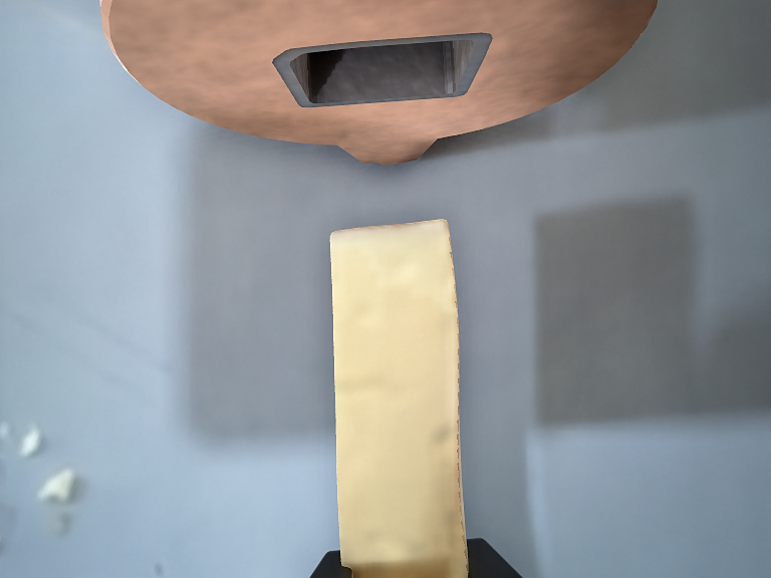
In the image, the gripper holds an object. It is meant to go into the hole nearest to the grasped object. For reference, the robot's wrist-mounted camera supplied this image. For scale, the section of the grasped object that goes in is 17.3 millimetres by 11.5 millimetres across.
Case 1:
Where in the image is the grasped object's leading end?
(392, 224)
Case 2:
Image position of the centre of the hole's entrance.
(382, 75)
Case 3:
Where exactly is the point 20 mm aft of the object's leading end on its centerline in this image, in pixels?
(402, 366)
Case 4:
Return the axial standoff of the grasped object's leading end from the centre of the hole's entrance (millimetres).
16.2
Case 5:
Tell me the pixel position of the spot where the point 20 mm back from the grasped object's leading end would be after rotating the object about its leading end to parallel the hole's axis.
(400, 366)
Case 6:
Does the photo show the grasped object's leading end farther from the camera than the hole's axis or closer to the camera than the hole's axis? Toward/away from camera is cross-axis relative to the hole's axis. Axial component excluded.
Farther
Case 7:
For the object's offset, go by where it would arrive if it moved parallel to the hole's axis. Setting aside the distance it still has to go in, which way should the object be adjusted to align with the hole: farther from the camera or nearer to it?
Nearer
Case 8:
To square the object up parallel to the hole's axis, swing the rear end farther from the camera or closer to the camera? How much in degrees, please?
0°
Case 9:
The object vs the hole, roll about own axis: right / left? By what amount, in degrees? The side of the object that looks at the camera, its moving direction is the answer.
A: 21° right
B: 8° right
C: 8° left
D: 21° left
C
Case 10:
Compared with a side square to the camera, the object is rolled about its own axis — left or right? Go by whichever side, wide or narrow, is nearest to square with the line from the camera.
Left
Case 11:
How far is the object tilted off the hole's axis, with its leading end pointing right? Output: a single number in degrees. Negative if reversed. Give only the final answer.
-1
